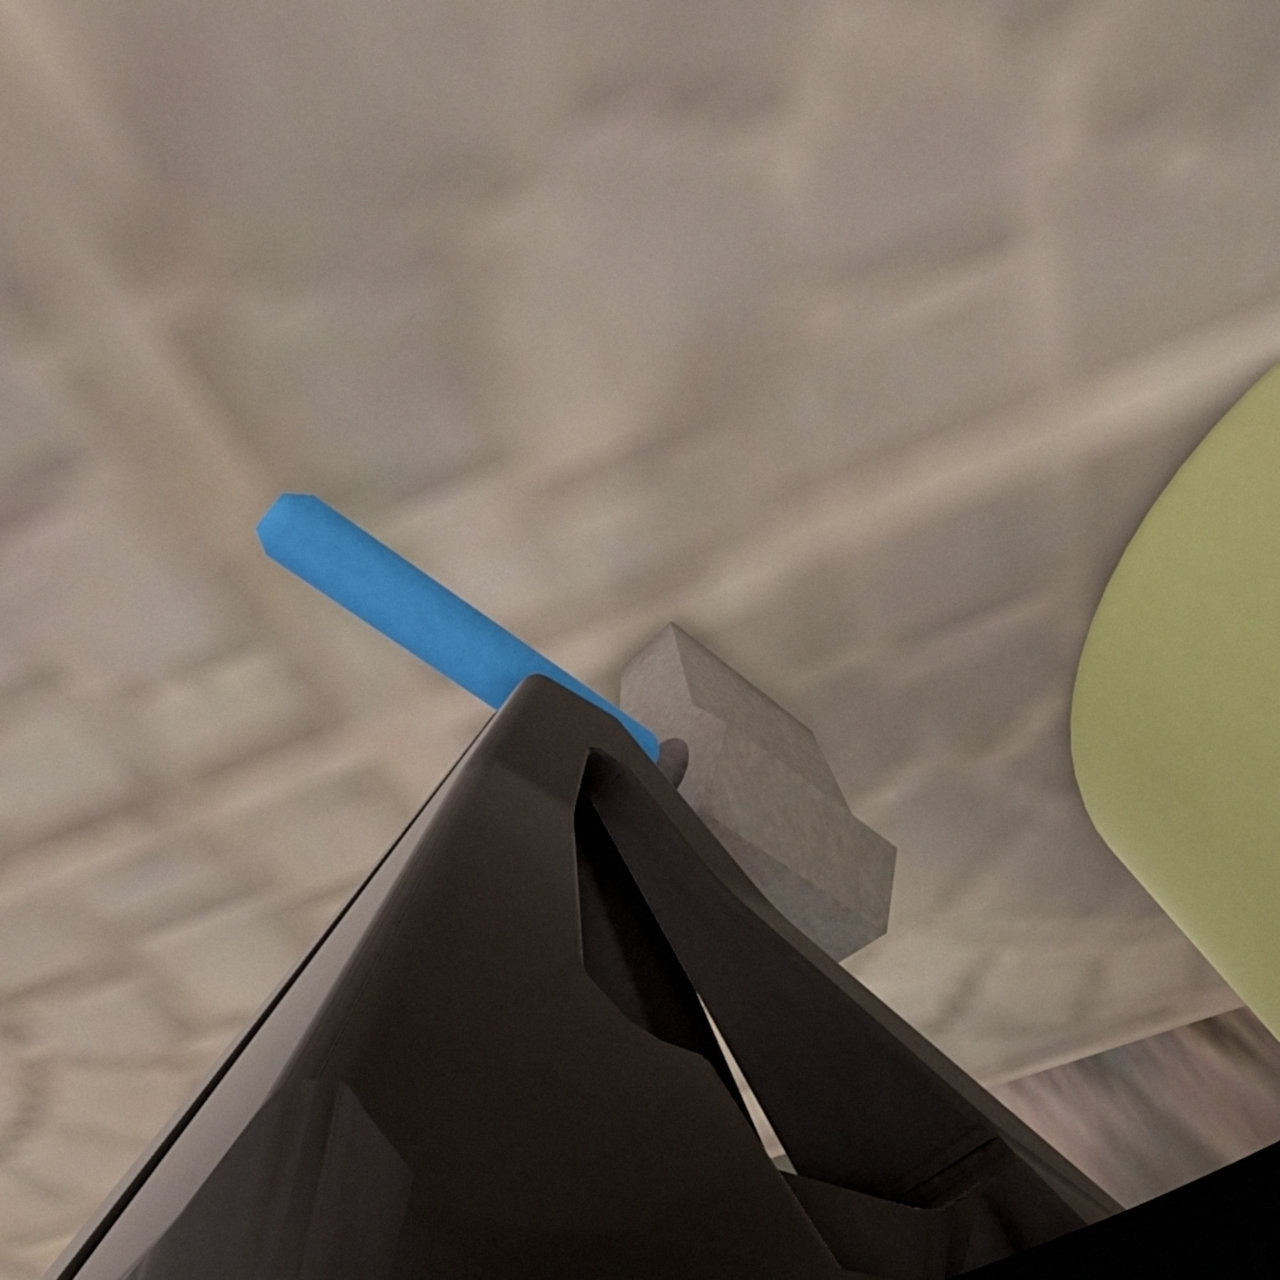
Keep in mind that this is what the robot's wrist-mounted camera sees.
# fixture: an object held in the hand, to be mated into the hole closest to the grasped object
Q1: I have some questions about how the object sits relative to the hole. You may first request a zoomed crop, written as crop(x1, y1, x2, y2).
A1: crop(390, 560, 810, 980)
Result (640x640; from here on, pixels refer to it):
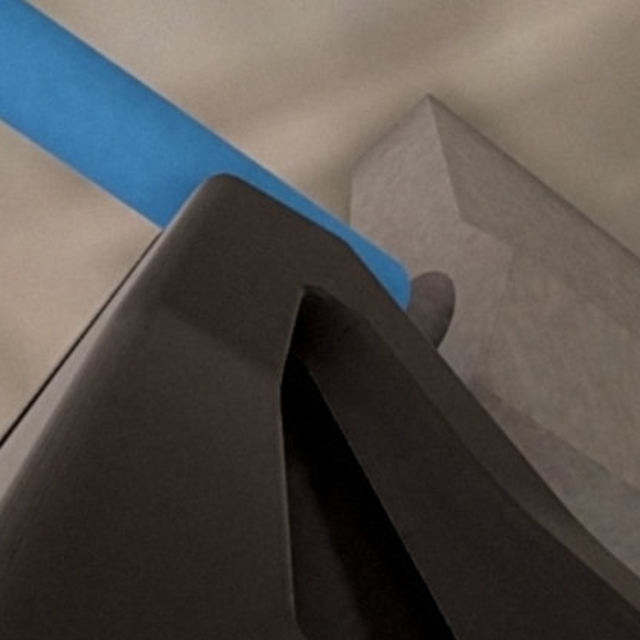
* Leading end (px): (379, 311)
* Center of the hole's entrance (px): (408, 329)
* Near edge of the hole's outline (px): (438, 349)
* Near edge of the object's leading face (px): (400, 326)
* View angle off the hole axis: 60 deg
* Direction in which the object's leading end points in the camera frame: [0.73, 0.56, 0.39]
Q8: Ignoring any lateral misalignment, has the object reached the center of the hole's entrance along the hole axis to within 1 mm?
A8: No
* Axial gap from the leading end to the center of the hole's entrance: 8.4 mm
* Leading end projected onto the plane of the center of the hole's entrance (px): (444, 355)
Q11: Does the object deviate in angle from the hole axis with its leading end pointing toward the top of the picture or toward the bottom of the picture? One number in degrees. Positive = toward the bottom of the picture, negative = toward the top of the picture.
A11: 1
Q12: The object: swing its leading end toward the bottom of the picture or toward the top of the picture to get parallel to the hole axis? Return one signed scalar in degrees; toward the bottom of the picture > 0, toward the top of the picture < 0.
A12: -1
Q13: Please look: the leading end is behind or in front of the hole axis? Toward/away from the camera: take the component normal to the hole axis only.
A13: In front
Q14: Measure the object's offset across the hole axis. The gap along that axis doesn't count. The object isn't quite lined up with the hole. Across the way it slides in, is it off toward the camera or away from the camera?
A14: toward
